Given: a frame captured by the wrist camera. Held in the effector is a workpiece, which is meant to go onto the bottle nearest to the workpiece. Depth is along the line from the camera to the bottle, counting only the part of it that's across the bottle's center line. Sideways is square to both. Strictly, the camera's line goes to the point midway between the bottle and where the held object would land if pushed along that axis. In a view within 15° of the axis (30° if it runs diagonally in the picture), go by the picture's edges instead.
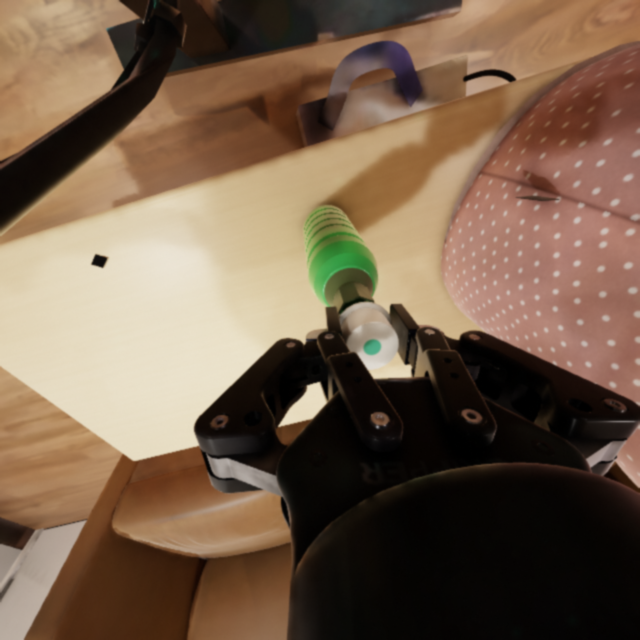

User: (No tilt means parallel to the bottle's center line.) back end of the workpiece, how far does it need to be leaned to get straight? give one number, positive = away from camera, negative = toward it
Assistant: +11°
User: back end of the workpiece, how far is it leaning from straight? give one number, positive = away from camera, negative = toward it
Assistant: -11°
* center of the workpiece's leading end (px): (363,328)
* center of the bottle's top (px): (357,314)
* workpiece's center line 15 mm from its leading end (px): (368,339)
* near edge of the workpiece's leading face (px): (353,303)
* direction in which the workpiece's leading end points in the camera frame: [-0.07, -0.41, 0.91]
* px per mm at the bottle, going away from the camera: 1.2
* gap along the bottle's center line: 19 mm
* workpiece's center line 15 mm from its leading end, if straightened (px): (369,343)
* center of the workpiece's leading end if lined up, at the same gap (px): (363,331)
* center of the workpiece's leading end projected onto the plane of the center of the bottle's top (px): (356,311)
